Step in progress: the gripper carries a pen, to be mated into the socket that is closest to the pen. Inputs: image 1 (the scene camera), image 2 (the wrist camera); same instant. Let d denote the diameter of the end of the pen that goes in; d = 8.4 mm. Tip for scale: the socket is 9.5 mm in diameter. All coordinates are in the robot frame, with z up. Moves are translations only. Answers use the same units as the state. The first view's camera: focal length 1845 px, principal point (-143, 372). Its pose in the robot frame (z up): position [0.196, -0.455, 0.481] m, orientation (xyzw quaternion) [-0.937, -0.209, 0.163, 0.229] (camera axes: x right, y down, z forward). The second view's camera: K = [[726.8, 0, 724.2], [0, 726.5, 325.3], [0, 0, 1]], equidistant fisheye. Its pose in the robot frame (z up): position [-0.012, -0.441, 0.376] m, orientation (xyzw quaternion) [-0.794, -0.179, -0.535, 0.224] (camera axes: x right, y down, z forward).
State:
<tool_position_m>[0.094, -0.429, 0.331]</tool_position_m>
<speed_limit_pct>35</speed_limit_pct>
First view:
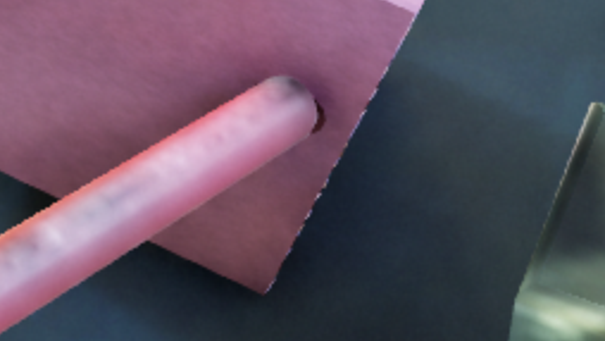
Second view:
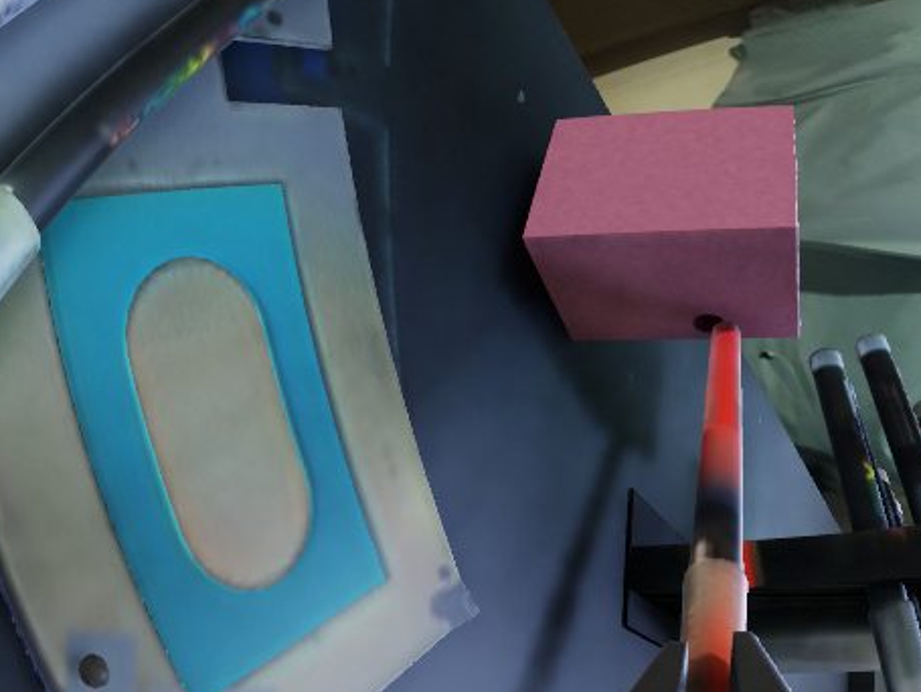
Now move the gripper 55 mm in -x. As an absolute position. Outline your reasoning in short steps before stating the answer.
Now at [0.094, -0.429, 0.331]
Move by [-0.055, 0.000, 0.000]
x: 0.094 - 0.055 = 0.039
y: -0.429 + 0.000 = -0.429
z: 0.331 + 0.000 = 0.331
Answer: [0.039, -0.429, 0.331]
